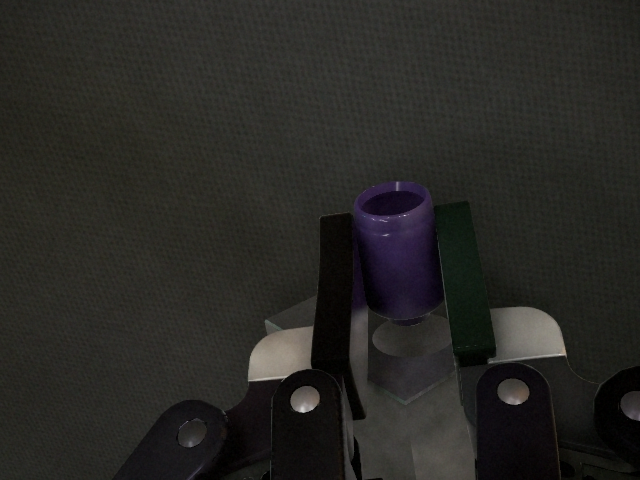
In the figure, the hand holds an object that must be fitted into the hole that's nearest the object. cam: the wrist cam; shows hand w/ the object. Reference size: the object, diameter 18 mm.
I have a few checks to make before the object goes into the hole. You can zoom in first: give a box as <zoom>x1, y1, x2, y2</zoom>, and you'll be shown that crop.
<zoom>280, 90, 590, 400</zoom>
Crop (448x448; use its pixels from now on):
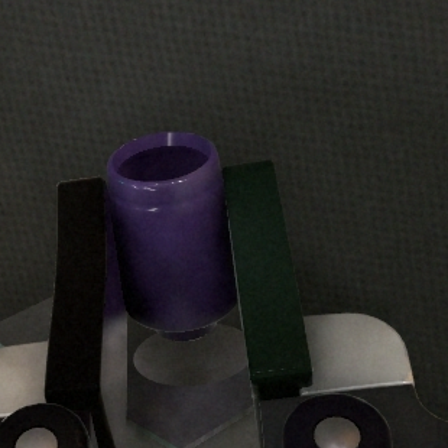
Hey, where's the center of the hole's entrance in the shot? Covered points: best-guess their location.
(193, 352)
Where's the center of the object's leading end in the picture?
(185, 323)
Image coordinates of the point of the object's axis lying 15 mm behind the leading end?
(173, 243)
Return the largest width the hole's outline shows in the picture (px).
122
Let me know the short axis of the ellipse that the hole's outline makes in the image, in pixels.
62
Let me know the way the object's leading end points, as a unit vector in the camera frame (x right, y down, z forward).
[0.18, 0.84, 0.51]
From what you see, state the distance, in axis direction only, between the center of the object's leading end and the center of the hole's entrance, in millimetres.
4
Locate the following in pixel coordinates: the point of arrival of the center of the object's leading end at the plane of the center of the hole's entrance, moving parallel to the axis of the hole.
(188, 344)
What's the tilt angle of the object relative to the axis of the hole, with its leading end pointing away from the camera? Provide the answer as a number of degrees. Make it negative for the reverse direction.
+8.8
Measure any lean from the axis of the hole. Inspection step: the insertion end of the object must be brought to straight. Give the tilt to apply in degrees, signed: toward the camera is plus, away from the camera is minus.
8.8°
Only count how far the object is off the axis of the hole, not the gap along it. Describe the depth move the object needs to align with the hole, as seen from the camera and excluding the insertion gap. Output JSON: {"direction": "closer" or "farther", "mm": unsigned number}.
{"direction": "closer", "mm": 3}
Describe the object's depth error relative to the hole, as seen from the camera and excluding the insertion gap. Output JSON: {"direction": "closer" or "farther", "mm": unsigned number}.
{"direction": "farther", "mm": 3}
